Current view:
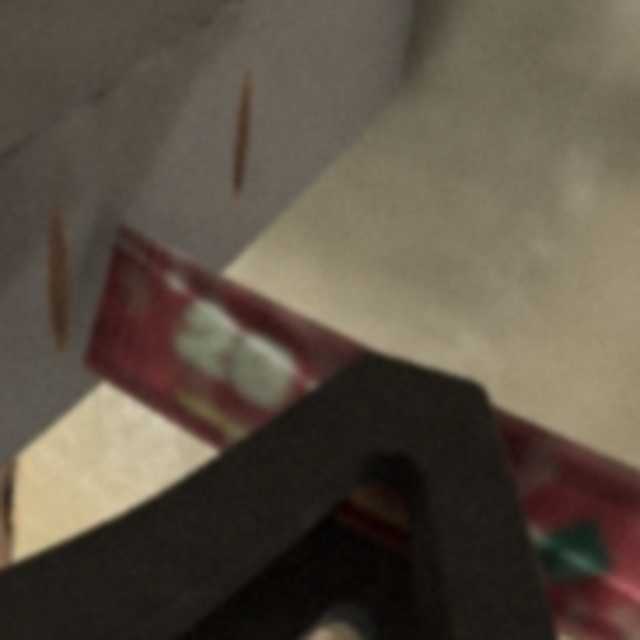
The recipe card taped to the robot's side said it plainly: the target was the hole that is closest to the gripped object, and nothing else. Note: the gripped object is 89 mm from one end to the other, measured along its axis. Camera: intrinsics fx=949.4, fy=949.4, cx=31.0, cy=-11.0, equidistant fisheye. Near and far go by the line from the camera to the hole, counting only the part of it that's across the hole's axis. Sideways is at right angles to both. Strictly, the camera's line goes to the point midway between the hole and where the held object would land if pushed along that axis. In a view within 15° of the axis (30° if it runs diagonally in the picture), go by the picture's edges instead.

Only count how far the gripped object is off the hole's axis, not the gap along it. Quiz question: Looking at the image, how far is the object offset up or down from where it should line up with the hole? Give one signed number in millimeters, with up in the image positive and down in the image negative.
+2 mm
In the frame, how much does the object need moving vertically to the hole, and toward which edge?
2 mm, toward the bottom edge
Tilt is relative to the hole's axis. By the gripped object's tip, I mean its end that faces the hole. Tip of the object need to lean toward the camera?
No
